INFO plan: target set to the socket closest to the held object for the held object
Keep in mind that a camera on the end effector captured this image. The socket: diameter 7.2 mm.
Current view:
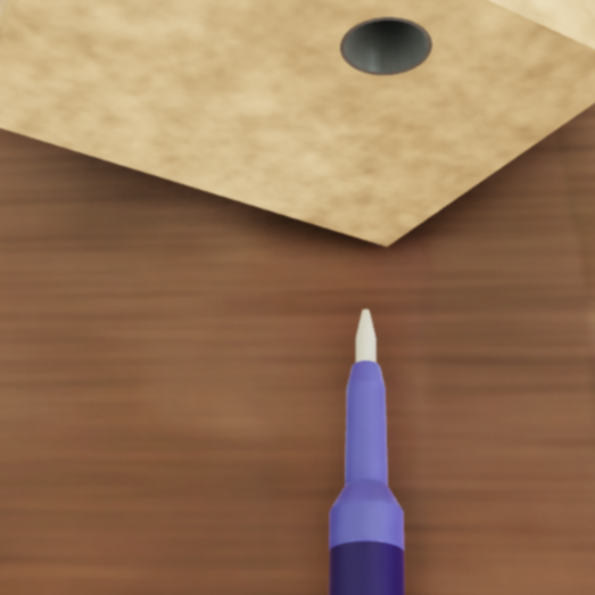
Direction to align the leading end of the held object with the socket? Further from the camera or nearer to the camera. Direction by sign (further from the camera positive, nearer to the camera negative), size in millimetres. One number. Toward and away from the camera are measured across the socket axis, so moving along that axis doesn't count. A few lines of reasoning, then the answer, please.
Leading end at (365,311), socket at (385,47)
Gap along the axis ≈ 23.7 mm
Pushed straight in, it lands at (362,70)
Its miss has a component of 22.0 px further from the camera
Scale that way ≈ 7.09 px/mm
Offset = 22.0 / 7.09 = 3.1 mm
So: -3.1

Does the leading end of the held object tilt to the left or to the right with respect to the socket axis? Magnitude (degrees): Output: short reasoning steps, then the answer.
Leading end at (365,311)
20 mm back along its center line: (366,553)
If it were straight, that would be at (369,560)
The difference has a component of 2.3 px to the left
At about 13.9 px/mm, that's 2.3 / 13.9 = 0.2 mm
Its back end leans asin(0.2 / 20) = 1° that way, so its leading end points to the right
So: right, 1 deg

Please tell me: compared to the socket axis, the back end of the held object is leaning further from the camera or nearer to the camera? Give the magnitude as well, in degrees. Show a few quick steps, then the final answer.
If it were straight, the held object would be seen about 65° from end-on
It's seen about 60° from end-on
Its back end leans 65 - 60 = 5° nearer to the camera, so its leading end points further from the camera
So: nearer, 5 deg

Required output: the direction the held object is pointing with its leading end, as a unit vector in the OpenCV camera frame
[0.02, -0.86, 0.51]

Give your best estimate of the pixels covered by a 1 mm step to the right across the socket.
11.6

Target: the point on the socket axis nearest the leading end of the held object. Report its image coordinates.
(392,293)

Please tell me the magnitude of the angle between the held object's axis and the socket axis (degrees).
6 deg
